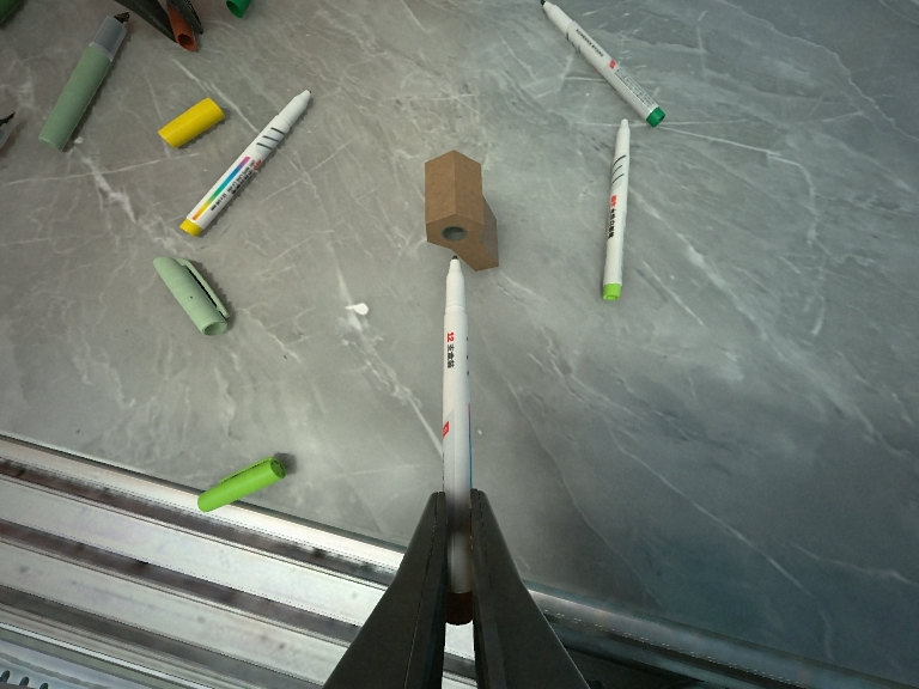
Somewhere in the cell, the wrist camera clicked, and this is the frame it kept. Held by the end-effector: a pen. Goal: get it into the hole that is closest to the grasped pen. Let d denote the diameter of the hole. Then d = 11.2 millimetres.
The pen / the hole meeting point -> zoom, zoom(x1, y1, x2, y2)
zoom(410, 200, 530, 320)
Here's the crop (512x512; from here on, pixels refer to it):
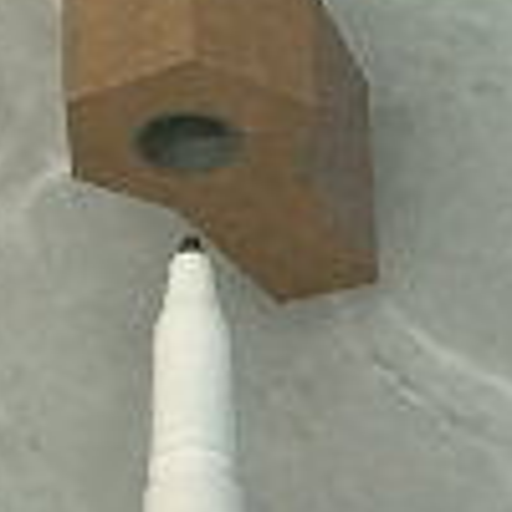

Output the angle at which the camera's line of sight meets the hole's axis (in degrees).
58.0°

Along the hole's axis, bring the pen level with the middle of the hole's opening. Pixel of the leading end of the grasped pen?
(188,129)

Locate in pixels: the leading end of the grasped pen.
(190,236)

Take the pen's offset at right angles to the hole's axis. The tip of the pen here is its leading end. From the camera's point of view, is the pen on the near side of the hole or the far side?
The near side.

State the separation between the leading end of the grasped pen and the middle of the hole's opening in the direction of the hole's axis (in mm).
13 mm

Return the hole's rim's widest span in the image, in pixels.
97 px

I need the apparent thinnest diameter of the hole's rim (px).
55 px

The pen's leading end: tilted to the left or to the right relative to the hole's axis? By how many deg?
Right, 0.8°

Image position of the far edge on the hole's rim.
(187,170)

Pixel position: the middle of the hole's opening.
(186,143)

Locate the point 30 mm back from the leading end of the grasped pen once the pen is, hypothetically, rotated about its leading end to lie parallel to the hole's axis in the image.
(197,494)

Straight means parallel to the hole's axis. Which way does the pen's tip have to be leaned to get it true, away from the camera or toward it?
Toward

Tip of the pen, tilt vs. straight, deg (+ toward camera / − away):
-12.9°

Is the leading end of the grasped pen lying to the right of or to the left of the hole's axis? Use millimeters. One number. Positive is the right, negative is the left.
0

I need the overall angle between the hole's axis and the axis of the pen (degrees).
12.9°
